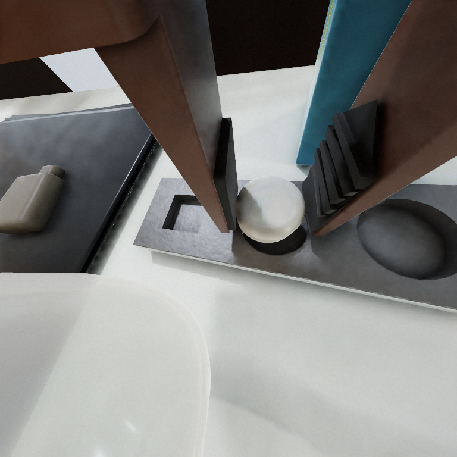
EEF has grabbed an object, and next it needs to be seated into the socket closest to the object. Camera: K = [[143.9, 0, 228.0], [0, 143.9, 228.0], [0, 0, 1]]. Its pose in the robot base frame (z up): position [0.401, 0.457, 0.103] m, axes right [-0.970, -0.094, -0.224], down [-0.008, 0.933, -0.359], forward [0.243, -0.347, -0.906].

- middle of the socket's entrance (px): (273, 221)
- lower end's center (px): (266, 213)
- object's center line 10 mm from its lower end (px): (268, 206)
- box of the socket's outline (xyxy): [240, 192, 311, 255]
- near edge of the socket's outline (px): (271, 254)
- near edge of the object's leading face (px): (263, 242)
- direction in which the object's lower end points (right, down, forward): [0.14, 0.23, 0.96]
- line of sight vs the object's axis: 20 degrees
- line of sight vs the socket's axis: 24 degrees
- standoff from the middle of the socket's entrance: 4 mm
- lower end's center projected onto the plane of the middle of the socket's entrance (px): (266, 216)
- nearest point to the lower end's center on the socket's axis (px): (274, 218)
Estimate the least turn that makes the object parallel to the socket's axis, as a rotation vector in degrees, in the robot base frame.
[8, 6, 0]
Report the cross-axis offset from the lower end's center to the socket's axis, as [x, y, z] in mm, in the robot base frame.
[-4.0, 2.9, 0.0]
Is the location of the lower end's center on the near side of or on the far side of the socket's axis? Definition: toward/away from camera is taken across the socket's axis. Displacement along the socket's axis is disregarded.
far side
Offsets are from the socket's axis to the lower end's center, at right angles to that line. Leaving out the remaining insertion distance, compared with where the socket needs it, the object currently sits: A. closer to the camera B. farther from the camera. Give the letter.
B
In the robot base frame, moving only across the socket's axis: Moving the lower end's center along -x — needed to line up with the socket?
yes
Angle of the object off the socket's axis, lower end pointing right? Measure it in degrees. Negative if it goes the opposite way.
-6
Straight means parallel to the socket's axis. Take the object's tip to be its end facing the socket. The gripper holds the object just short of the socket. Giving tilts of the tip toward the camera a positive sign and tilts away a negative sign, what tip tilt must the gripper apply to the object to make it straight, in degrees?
+7°
